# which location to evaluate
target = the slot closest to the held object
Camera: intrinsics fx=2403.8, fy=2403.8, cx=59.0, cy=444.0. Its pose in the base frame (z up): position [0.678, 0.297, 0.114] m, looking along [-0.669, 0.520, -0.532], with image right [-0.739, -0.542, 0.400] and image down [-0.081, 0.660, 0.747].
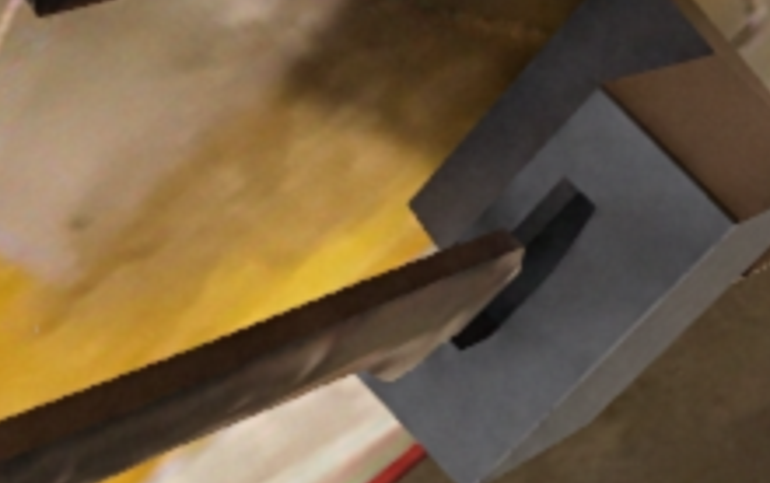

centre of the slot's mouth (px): (515, 269)
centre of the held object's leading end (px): (486, 288)
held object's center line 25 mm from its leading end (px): (370, 338)
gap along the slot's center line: 1 mm
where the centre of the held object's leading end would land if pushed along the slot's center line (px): (491, 286)
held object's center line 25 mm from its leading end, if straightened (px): (371, 335)
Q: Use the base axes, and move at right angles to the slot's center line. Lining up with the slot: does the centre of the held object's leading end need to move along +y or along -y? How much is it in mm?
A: 3 mm -y
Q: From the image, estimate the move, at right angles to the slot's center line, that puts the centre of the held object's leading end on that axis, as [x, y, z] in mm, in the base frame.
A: [-0.2, -2.8, 0.6]
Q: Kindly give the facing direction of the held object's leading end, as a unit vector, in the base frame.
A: [-0.92, -0.01, -0.39]
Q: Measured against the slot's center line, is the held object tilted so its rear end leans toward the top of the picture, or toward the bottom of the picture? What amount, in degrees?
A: 0 deg
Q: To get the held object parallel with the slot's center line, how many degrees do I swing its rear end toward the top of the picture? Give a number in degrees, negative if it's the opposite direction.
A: 0
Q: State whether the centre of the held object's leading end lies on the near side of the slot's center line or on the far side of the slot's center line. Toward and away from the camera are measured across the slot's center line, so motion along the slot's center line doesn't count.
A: far side
